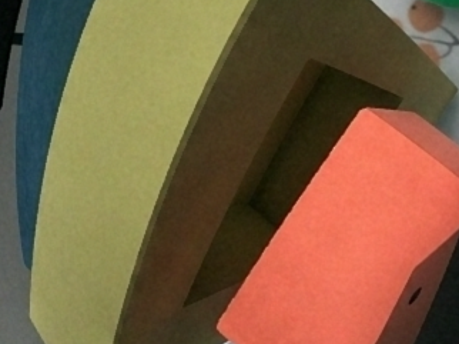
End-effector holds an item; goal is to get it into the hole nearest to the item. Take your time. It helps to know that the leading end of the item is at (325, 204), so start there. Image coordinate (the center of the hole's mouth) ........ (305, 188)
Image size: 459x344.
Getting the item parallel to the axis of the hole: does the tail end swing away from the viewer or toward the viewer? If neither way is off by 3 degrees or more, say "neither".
Toward

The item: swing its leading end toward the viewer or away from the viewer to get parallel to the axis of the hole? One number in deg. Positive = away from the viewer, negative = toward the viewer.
8

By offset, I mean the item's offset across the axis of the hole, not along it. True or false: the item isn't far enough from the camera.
False

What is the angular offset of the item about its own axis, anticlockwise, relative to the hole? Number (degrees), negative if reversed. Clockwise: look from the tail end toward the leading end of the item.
0

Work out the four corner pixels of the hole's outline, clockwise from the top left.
(309, 57), (404, 98), (304, 252), (181, 309)

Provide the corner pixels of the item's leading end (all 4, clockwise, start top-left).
(362, 104), (412, 110), (307, 251), (213, 328)

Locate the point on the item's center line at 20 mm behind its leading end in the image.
(376, 246)

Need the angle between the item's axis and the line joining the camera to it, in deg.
81

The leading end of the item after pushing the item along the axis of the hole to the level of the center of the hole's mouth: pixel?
(309, 191)

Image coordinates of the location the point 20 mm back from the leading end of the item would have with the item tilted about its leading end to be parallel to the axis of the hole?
(376, 246)
